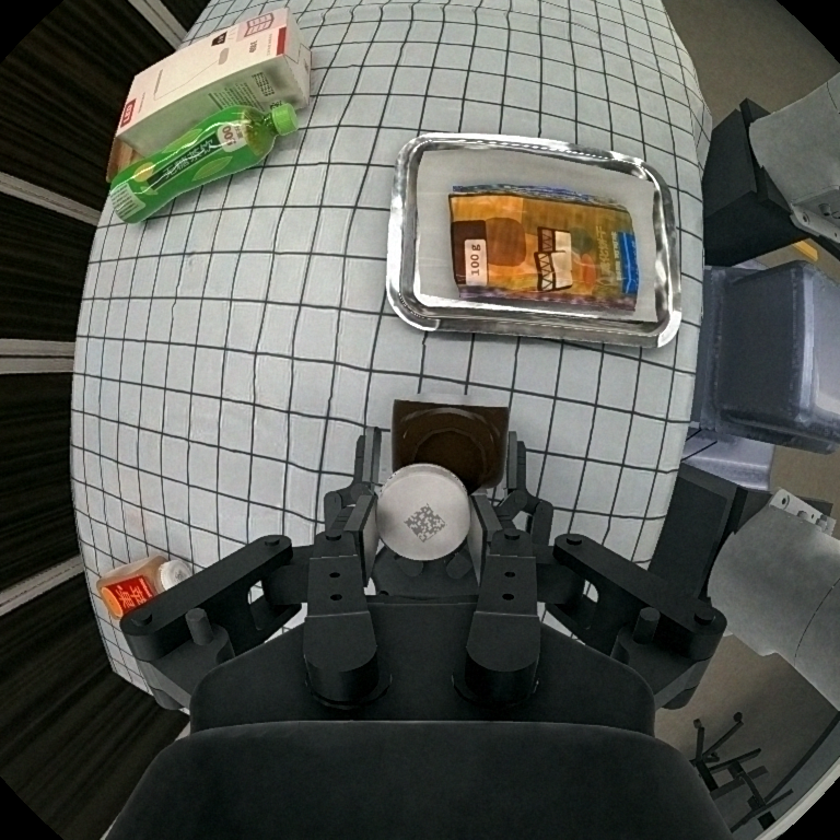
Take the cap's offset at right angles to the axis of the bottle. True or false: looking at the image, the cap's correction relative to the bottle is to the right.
True
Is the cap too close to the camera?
No.
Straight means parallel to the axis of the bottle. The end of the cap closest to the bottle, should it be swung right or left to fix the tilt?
It should be swung right.
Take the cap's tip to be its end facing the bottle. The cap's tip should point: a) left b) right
b
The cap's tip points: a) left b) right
a
